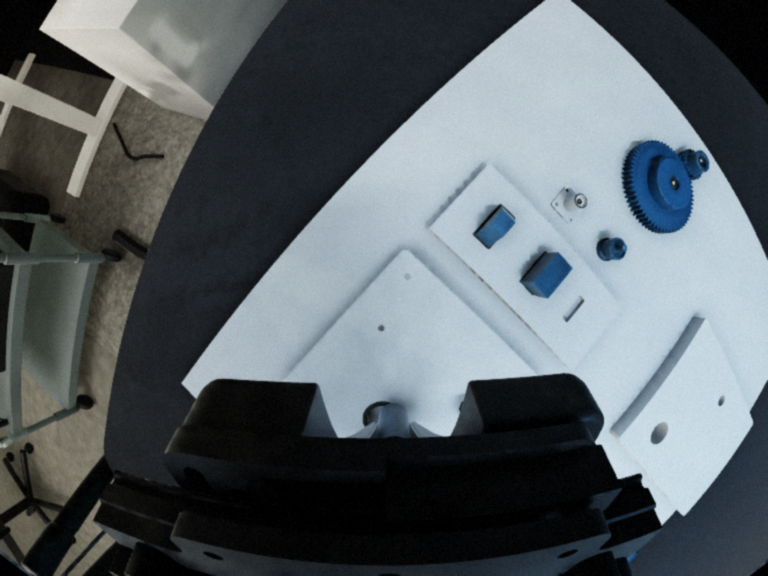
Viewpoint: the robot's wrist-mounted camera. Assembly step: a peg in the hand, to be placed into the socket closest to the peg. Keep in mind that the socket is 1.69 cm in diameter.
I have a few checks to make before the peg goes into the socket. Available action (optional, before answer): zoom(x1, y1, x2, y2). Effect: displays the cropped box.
zoom(340, 360, 440, 460)
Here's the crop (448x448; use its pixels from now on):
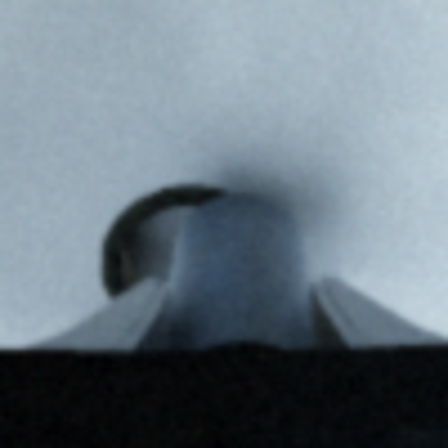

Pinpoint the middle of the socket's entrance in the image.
x=189, y=268

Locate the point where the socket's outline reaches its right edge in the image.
x=259, y=270

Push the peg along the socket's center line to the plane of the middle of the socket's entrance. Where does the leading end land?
x=240, y=240

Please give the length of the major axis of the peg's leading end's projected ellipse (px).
132

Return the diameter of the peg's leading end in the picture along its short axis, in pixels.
122

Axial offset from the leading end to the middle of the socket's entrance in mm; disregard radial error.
3.9 mm

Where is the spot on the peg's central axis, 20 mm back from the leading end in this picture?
x=241, y=311

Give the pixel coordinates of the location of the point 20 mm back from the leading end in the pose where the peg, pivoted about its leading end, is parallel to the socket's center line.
x=240, y=327

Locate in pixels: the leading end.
x=240, y=253

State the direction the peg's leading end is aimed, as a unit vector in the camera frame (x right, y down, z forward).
[0.02, 0.04, 1.00]

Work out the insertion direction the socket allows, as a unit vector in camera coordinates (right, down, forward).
[0.03, -0.06, 1.00]

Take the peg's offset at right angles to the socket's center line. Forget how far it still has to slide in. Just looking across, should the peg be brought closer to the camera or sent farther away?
farther away

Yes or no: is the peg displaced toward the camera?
Yes

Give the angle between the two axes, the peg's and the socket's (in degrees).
6
